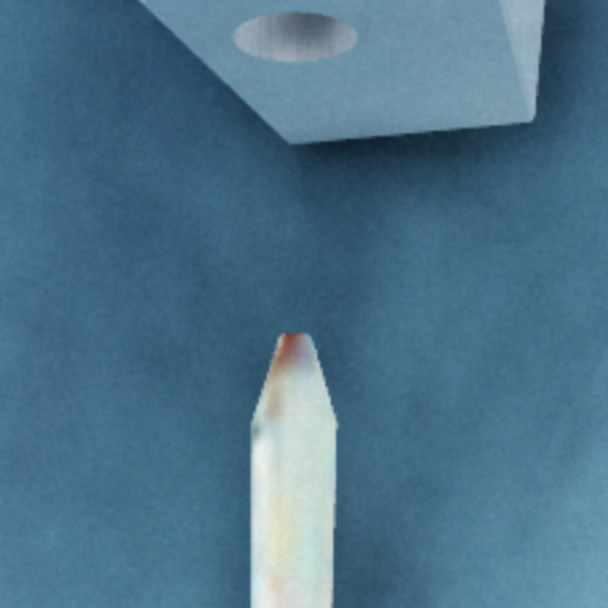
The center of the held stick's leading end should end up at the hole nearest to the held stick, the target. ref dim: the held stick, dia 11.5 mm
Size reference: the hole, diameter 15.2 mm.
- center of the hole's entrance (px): (295, 38)
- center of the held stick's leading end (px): (295, 334)
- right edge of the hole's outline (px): (357, 38)
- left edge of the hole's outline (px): (232, 38)
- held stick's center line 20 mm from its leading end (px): (293, 494)
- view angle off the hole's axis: 72°
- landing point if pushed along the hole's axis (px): (298, 32)
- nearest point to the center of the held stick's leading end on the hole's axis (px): (292, 336)

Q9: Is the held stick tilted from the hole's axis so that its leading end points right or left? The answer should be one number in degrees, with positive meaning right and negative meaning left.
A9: 0

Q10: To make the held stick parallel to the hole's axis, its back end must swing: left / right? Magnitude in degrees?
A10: 0°

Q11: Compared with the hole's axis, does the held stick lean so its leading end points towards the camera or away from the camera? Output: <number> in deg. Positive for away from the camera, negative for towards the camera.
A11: 5

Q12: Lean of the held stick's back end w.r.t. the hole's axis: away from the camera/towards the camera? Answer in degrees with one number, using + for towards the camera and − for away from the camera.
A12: 5

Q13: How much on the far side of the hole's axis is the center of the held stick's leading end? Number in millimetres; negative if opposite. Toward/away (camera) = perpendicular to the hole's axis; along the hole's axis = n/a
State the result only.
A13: -2
